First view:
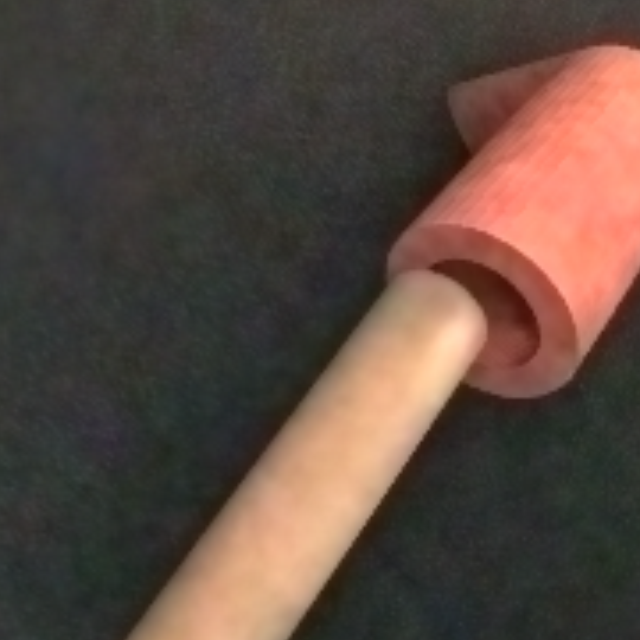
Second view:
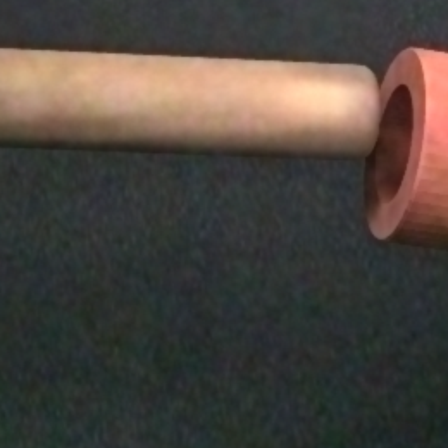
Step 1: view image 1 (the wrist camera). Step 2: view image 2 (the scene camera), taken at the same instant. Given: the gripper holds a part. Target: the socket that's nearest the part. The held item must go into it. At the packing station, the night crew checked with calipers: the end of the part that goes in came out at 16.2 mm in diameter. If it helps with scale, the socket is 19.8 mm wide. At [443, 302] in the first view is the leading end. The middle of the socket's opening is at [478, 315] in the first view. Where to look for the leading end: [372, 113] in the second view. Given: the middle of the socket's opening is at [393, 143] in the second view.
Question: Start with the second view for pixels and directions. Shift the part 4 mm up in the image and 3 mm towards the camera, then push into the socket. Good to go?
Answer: Not yet. That move goes the wrong way. Tilt the part's rear end 7 degrees up in the image, pivoting on its leading end. Move the part 4 mm down in the image and 3 mm towards the camera. Then guide it straight in.
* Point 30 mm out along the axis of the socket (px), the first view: [369, 456]
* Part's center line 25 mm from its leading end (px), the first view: [353, 435]
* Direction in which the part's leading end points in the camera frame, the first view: [0.54, -0.77, 0.34]
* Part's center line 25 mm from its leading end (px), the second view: [223, 108]
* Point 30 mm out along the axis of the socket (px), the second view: [216, 116]
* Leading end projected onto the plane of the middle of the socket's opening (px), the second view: [393, 116]
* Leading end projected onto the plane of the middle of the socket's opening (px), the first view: [456, 288]
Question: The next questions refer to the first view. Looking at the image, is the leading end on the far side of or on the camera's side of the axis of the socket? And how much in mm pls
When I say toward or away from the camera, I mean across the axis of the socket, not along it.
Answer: 2 mm to the camera's side
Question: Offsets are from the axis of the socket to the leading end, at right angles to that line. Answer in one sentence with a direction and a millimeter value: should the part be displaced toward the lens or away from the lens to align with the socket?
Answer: It should be displaced 2 mm away from the lens.
